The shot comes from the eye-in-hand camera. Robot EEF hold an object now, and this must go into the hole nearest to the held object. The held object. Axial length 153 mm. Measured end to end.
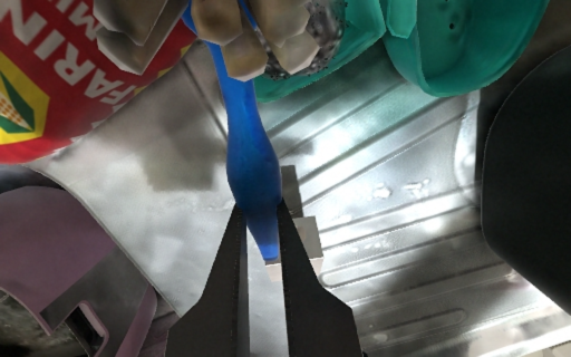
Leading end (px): (270, 256)
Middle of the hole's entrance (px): (294, 234)
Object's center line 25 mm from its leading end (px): (268, 245)
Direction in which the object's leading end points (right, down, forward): [0.00, 0.47, 0.88]
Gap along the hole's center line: 17.2 mm
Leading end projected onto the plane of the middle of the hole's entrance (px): (273, 265)

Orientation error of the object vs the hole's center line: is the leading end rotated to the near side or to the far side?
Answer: Far side

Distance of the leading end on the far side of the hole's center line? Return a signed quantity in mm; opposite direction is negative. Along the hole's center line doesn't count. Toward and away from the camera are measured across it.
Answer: -17.2

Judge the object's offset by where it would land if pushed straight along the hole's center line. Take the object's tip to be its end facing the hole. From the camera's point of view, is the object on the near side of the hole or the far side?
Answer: The near side.

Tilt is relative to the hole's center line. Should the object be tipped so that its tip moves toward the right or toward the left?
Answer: Its tip should move toward the right.
